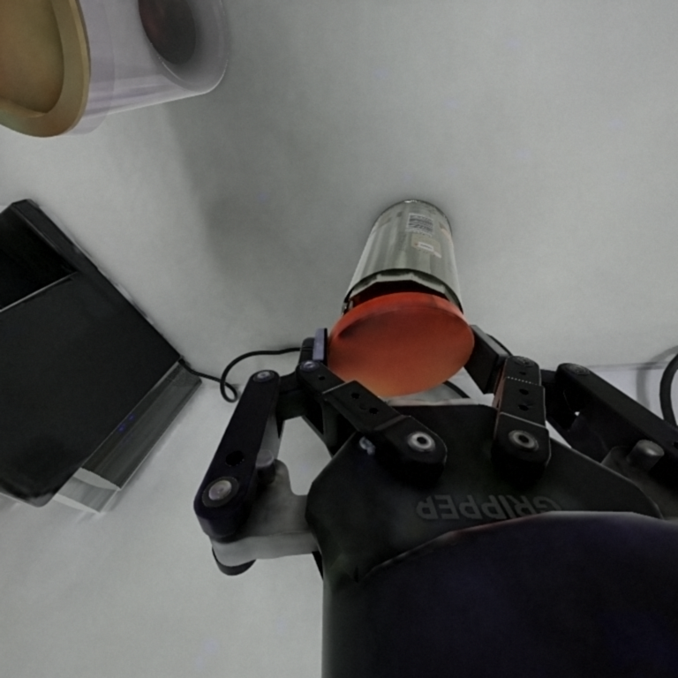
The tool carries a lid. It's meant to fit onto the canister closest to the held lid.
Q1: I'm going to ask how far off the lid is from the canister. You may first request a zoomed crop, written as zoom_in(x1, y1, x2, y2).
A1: zoom_in(270, 250, 470, 450)
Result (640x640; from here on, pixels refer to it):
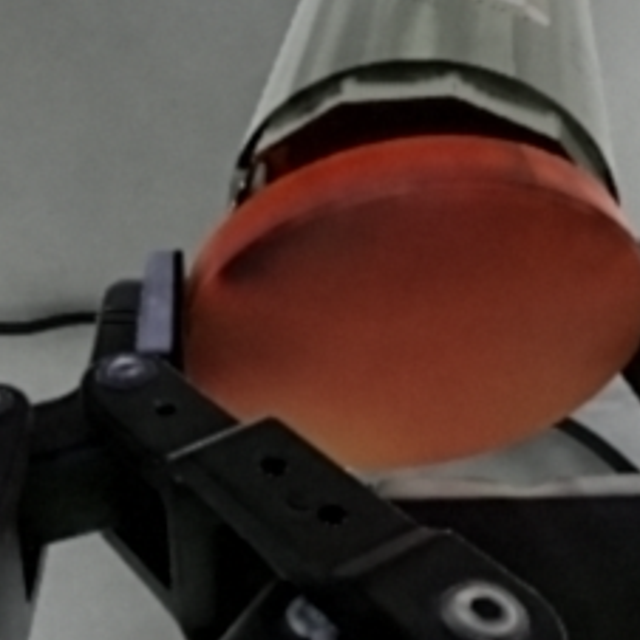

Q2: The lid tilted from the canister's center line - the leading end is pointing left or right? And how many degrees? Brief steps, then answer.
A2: Leading end at [401, 307]
10 mm back along its center line: [411, 353]
If it were straight, that would be at [396, 348]
The difference has a component of 16.1 px right
At about 6.2 px/mm, that's 16.1 / 6.2 = 2.6 mm
Its back end leans asin(2.6 / 10) = 15° that way, so its leading end points left
Answer: left, 15 deg

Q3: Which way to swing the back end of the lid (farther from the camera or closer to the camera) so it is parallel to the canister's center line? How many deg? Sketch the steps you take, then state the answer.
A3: If it were straight, the lid would be seen about 43° from end-on
It's seen about 51° from end-on
Its back end leans 51 - 43 = 8° farther from the camera, so its leading end points closer to the camera
Answer: closer, 8 deg
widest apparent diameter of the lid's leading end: 453 px
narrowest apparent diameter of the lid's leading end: 282 px
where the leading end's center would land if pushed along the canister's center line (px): [407, 258]
